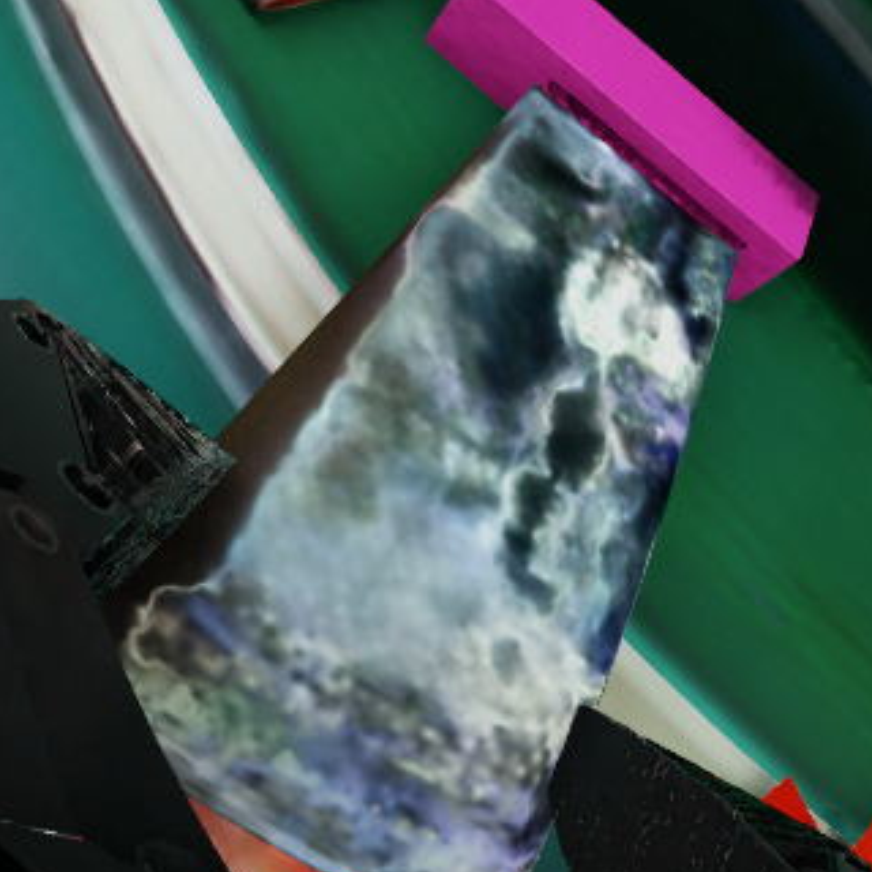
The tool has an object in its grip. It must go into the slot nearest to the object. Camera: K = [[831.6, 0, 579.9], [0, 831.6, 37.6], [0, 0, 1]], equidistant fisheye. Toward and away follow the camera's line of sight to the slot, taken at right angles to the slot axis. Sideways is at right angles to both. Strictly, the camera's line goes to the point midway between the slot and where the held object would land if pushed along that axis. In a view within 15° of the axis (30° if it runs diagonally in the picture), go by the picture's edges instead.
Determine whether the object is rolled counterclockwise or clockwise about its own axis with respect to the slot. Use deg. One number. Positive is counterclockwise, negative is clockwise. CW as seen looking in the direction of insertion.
0
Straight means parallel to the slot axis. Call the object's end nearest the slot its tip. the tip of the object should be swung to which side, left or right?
right
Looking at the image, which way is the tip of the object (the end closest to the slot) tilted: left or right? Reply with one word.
left
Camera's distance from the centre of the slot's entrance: 25.3 cm
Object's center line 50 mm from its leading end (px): (586, 270)
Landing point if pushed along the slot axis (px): (647, 154)
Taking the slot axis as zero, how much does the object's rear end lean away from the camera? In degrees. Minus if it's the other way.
-9
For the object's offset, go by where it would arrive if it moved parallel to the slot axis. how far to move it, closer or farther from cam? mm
farther, 4.7 mm
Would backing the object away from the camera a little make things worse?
No
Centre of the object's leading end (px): (637, 171)
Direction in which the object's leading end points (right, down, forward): [0.30, -0.34, 0.89]
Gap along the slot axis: 8.6 mm
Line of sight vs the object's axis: 33°
